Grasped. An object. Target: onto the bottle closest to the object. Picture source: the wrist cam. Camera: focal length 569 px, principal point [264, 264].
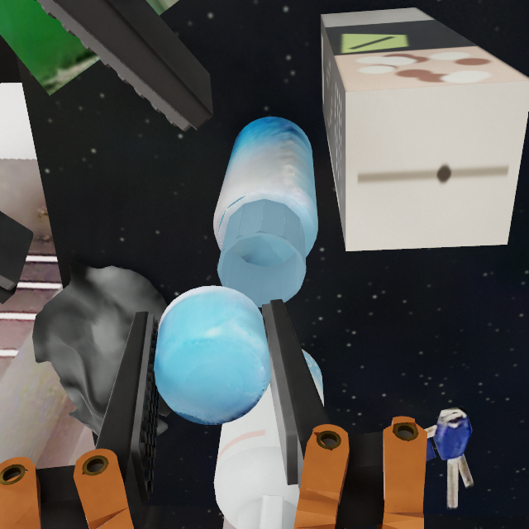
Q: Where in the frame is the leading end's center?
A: [212, 333]

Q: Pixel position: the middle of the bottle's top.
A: [261, 271]

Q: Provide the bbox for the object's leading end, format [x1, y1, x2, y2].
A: [158, 285, 265, 378]

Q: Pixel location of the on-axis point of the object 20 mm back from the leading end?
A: [213, 364]

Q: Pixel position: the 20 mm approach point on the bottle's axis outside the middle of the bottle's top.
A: [258, 301]

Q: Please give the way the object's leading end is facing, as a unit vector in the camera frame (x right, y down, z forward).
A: [-0.10, -0.40, 0.91]

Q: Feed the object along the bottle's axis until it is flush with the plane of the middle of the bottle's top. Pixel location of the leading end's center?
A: [217, 308]

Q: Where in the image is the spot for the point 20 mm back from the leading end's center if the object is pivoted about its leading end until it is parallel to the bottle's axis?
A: [204, 370]

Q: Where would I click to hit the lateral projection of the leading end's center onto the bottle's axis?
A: [258, 295]

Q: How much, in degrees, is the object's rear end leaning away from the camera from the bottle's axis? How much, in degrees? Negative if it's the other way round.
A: -8

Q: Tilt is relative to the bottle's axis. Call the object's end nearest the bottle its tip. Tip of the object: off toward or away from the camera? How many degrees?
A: Away, 8°

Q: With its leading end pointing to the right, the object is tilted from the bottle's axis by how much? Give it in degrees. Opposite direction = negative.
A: -7

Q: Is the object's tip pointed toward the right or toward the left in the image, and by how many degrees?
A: Toward the left, 7°

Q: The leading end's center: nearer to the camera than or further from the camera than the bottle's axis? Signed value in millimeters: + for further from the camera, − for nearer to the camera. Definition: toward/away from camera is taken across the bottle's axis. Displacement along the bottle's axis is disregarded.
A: 19.7
